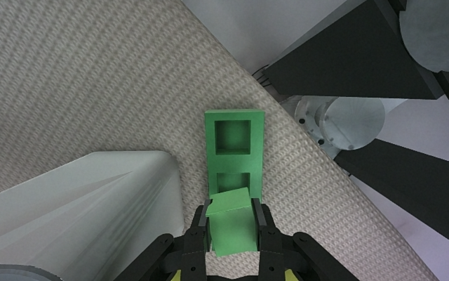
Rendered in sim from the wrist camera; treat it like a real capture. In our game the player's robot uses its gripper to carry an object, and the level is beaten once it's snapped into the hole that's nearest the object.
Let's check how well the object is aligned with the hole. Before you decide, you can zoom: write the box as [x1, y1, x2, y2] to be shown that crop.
[190, 170, 290, 270]
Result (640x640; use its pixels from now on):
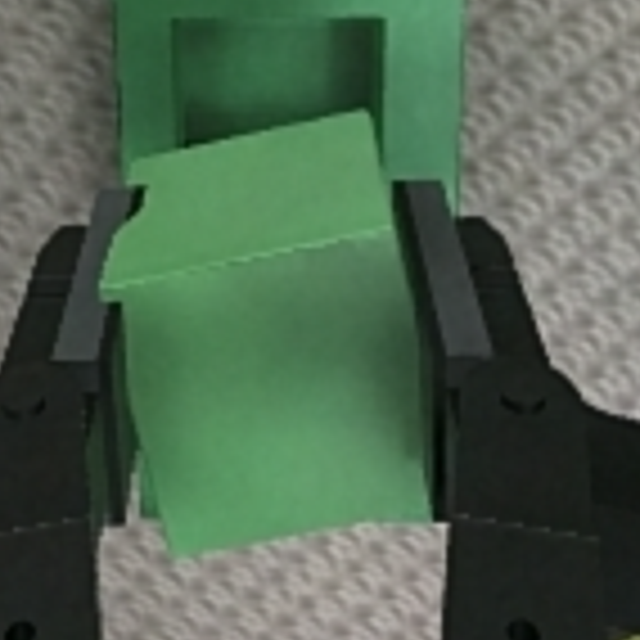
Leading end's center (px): [277, 244]
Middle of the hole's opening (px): [278, 113]
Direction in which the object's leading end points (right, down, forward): [0.04, -0.12, 0.99]
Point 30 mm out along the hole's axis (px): [281, 216]
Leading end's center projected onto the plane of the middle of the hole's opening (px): [274, 124]
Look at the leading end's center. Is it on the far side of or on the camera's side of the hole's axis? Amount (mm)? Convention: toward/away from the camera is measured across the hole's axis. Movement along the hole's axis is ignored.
2 mm to the far side
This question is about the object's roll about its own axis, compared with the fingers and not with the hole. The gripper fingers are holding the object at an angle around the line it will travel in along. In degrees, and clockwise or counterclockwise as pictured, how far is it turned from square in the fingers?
11.3 degrees, counterclockwise
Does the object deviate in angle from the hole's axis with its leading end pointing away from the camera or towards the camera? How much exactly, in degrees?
8.1° away
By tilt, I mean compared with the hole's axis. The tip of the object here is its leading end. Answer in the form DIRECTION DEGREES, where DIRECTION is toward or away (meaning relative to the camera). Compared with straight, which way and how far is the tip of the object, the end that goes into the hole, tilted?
away 8.1
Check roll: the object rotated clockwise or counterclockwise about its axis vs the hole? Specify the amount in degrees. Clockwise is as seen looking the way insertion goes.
12.7° counterclockwise
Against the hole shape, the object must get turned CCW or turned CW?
CW
